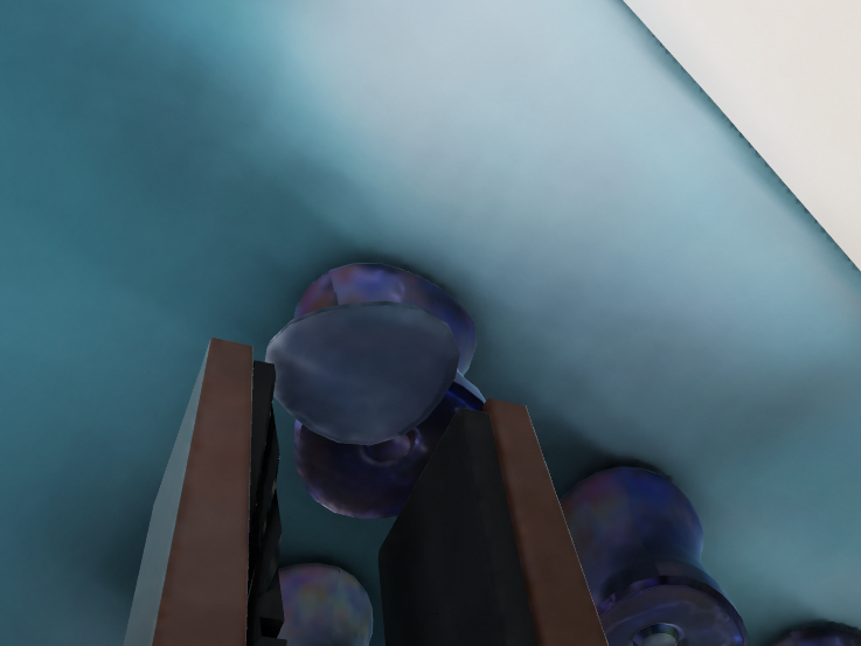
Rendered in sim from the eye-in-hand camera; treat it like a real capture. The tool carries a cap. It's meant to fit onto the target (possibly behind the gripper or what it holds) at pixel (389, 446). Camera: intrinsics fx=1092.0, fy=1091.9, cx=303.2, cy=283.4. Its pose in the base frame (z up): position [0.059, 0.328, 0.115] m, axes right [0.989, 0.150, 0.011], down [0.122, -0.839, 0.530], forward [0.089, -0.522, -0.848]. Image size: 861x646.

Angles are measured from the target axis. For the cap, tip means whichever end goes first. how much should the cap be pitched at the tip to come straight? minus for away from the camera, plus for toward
-7°

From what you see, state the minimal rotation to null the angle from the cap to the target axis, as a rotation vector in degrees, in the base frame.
[-7, -2, 0]
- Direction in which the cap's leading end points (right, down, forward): [-0.03, -0.63, 0.78]

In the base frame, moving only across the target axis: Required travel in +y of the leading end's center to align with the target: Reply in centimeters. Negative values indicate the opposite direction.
-1.17
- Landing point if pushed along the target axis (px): (360, 357)
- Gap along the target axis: 0.20 cm

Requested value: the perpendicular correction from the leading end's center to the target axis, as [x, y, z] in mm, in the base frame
[5.3, -11.7, 0.0]

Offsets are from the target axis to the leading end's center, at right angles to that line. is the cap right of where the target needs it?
no

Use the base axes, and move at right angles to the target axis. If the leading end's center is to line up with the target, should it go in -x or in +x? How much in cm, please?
+x, 0.53 cm
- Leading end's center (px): (362, 368)

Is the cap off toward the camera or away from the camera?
toward the camera

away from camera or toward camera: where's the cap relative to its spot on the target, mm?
toward camera, 12.7 mm
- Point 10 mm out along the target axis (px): (396, 509)
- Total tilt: 7 degrees
